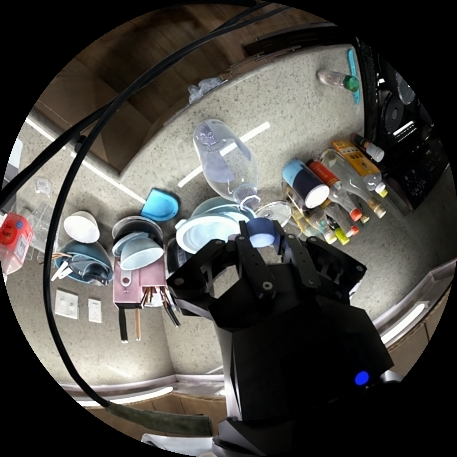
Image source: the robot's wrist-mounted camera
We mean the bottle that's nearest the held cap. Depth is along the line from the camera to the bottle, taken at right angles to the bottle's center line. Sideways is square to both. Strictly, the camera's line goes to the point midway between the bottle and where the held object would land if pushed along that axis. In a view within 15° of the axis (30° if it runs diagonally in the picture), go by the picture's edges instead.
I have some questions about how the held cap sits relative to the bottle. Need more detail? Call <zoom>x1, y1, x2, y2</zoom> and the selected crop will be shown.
<zoom>200, 160, 300, 260</zoom>
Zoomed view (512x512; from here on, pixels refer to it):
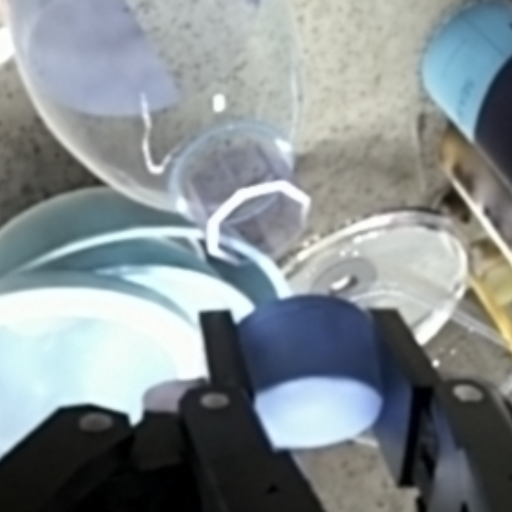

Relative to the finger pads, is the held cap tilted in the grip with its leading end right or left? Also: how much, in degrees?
right, 1°

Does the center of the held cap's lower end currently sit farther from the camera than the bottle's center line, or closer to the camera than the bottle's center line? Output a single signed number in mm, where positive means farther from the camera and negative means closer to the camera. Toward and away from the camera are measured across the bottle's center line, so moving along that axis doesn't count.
7.5

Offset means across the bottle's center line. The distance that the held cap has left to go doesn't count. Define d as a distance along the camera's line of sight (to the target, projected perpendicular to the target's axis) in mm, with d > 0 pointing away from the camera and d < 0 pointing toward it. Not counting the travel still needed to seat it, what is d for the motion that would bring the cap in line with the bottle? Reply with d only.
-7.5

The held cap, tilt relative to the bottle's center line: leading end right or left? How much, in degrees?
right, 16°

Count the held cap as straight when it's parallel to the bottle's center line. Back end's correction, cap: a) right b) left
a

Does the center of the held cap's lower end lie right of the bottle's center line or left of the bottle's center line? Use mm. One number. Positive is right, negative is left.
-3.2

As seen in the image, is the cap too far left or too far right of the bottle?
Too far left
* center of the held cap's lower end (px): (300, 337)
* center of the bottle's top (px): (259, 225)
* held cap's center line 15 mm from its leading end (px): (308, 399)
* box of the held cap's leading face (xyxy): [229, 293, 371, 375]
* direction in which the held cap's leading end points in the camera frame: [0.00, -0.83, 0.56]
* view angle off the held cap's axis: 56°
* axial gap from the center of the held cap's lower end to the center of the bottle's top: 25.8 mm
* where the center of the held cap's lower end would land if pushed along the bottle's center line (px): (257, 251)
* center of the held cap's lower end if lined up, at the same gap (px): (305, 312)
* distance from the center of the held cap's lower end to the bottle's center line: 8.1 mm
